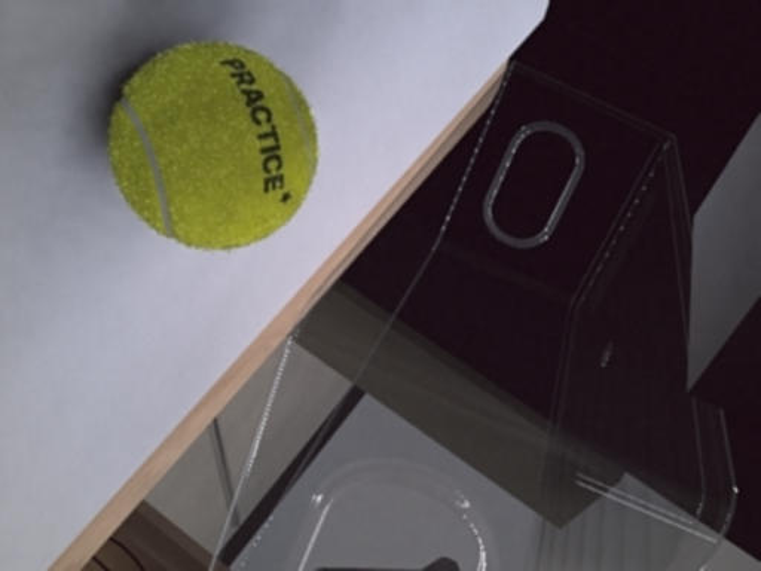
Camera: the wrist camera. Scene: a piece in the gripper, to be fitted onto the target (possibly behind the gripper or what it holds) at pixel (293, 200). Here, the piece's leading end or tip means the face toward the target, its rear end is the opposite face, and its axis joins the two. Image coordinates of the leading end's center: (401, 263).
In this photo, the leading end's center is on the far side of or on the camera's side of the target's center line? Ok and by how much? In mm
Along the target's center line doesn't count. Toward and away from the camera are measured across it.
11.2 mm to the far side

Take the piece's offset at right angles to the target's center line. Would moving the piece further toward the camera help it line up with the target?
Yes

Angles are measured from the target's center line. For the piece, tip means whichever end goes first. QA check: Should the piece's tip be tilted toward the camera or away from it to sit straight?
The tip should be tilted 8° away from the camera.

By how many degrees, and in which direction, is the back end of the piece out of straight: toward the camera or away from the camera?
8°, away from the camera

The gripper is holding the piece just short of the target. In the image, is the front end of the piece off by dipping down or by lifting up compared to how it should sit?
down

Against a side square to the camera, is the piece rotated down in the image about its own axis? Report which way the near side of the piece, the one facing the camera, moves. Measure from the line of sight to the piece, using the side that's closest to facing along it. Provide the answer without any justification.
yes
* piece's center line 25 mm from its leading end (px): (473, 295)
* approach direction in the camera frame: [-0.81, -0.54, 0.23]
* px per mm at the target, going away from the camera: 1.2
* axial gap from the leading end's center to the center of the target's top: 37.9 mm
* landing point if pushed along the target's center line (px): (307, 201)
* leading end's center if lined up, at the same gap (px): (390, 264)
